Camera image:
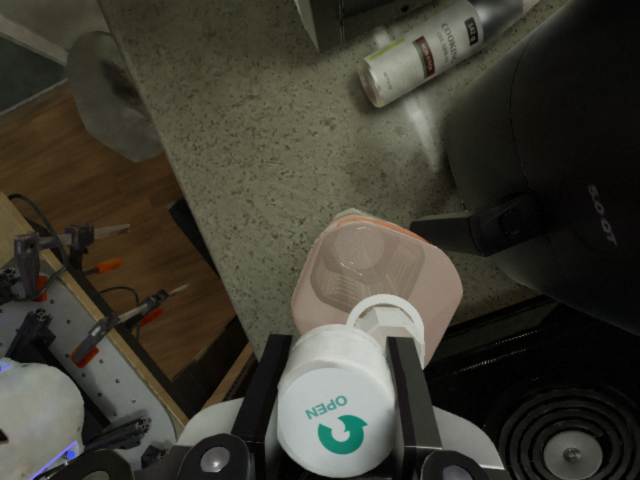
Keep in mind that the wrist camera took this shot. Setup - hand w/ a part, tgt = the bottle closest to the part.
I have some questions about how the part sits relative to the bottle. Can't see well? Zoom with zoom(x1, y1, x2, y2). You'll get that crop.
zoom(200, 220, 460, 480)
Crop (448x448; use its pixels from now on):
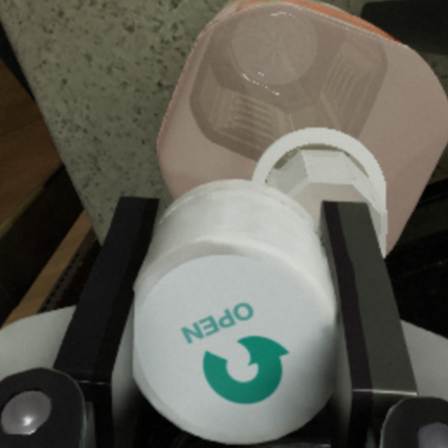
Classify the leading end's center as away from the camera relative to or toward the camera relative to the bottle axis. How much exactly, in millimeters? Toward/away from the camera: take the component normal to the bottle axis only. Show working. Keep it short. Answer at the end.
Leading end at [238, 266], bottle at [329, 231]
Gap along the axis ≈ 22.4 mm
Pushed straight on, it lands at [241, 211]
Its miss has a component of 26.5 px toward the camera
Scale that way ≈ 4.6 px/mm
Offset = 26.5 / 4.6 = 5.8 mm
Answer: toward, 5.8 mm
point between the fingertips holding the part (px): [240, 241]
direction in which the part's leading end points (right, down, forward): [0.07, -0.10, 0.99]
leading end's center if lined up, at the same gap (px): [345, 290]
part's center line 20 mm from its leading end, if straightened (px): [233, 340]
